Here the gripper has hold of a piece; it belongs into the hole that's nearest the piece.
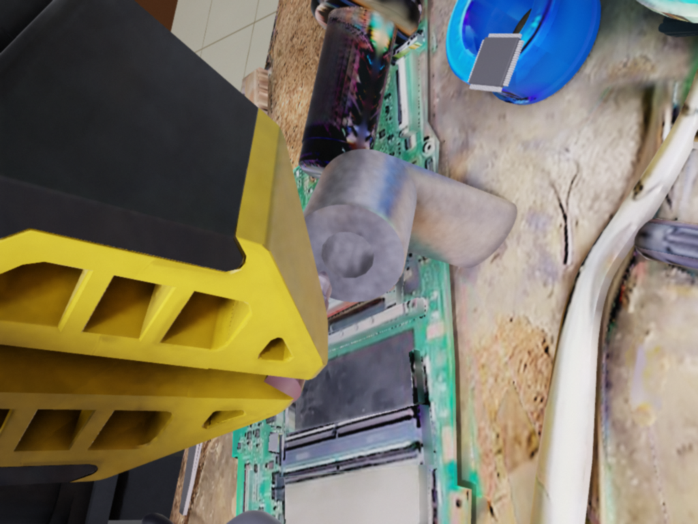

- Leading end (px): [323, 274]
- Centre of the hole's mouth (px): [347, 255]
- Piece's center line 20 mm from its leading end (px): [303, 329]
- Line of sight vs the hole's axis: 33°
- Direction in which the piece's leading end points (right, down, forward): [0.16, -0.51, 0.84]

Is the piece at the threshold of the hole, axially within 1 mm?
No
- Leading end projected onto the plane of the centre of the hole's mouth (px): [329, 257]
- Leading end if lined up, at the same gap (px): [342, 272]

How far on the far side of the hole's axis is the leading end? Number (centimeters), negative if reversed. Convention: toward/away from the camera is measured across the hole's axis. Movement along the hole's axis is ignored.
0.2

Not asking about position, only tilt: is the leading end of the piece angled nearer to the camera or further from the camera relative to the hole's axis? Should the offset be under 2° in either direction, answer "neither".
neither

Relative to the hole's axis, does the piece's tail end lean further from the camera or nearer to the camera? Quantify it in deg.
Nearer, 1°
